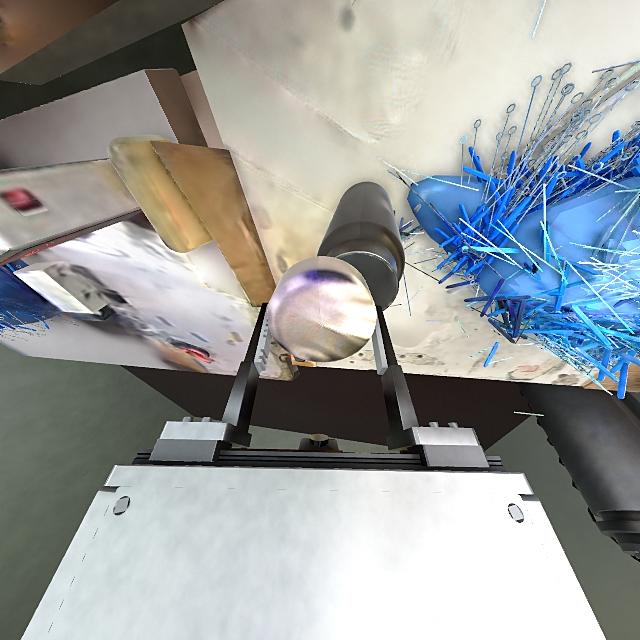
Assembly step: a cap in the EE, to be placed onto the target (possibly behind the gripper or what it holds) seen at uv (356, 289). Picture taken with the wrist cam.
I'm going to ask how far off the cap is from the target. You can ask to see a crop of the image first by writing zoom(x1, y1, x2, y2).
zoom(230, 240, 440, 450)
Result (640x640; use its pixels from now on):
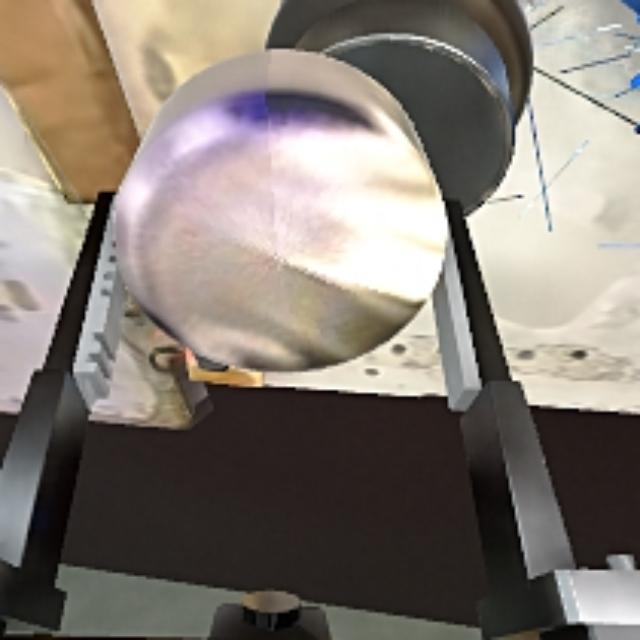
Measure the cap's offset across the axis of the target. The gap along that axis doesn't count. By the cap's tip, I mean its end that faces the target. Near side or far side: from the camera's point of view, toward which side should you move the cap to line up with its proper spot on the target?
Near side
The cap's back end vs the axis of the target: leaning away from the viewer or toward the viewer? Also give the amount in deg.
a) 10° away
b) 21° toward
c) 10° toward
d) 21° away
c
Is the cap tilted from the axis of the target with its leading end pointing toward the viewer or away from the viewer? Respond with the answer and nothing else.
away
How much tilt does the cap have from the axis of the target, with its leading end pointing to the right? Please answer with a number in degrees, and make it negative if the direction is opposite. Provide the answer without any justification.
-8
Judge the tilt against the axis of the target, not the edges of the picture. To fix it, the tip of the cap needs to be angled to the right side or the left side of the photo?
It needs to be angled to the right side.
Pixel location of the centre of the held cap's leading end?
[281, 193]
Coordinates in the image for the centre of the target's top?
[385, 151]
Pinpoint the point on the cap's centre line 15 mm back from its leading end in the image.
[279, 227]
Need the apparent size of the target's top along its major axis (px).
251
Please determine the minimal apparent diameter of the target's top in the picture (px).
204
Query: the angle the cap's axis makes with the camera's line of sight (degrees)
30
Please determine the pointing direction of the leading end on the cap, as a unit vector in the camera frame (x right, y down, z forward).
[0.03, -0.57, 0.82]
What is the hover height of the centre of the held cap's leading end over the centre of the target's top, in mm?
13
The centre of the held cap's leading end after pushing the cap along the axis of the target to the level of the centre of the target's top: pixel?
[290, 161]
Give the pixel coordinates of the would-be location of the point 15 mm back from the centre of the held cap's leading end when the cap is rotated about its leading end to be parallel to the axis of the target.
[269, 235]
